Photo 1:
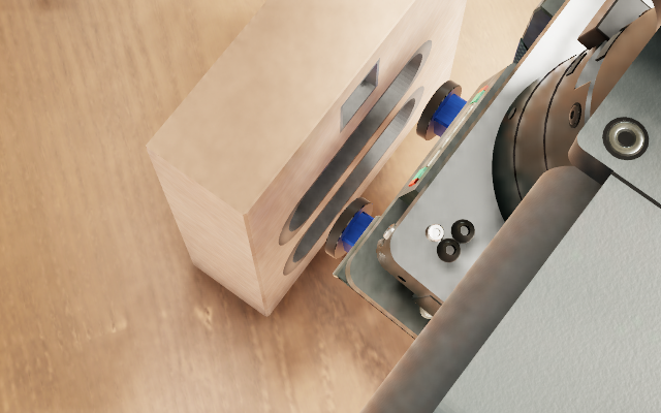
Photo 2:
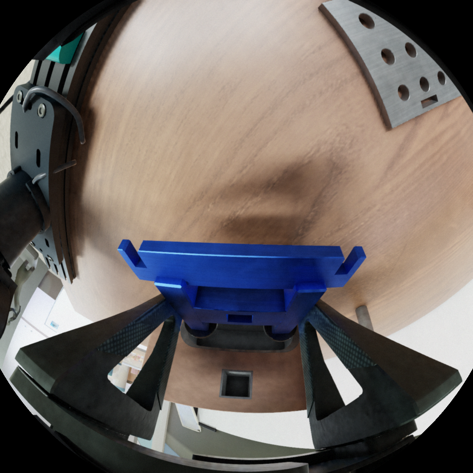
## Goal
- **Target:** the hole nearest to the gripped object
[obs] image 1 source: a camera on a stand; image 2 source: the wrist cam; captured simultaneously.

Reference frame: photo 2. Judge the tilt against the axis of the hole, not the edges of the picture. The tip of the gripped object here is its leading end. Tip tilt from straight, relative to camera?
5° away from the camera.
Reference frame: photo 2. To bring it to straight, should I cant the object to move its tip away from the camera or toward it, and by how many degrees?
Tip toward the camera, 5°
